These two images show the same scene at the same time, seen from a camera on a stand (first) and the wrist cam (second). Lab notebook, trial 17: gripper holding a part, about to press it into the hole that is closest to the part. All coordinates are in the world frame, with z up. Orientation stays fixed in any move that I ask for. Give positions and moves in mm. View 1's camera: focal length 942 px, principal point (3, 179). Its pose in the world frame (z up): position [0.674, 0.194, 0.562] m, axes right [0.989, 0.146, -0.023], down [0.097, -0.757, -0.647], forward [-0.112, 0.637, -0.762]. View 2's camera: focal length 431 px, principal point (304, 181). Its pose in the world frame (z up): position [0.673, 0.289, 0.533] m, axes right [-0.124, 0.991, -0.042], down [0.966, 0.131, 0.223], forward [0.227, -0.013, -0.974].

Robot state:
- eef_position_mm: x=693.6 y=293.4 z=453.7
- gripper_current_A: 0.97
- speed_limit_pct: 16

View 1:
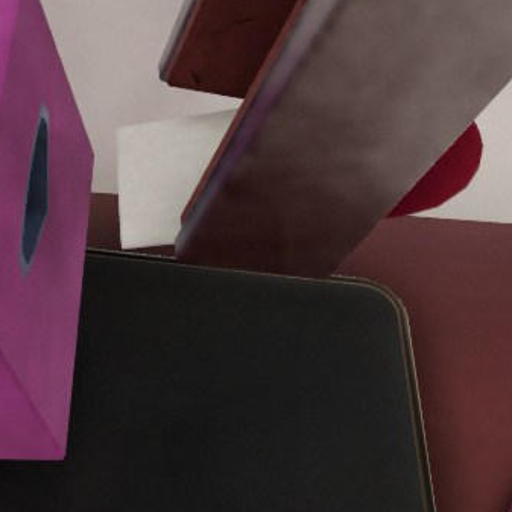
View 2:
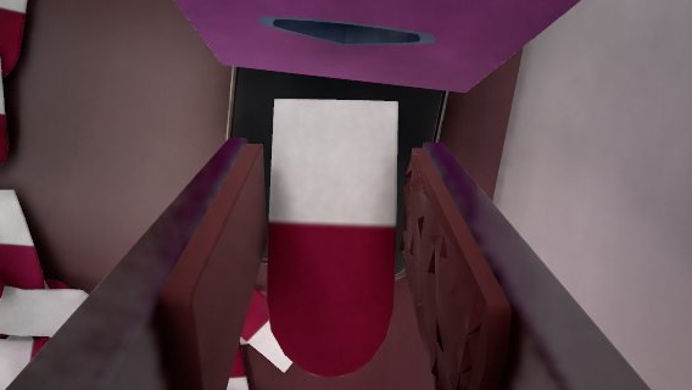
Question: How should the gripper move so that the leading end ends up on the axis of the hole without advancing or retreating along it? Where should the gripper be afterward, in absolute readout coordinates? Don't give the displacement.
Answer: x=693.5 y=293.6 z=454.0
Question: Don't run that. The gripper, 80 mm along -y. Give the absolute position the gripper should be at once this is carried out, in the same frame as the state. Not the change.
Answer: x=693.6 y=213.4 z=453.7
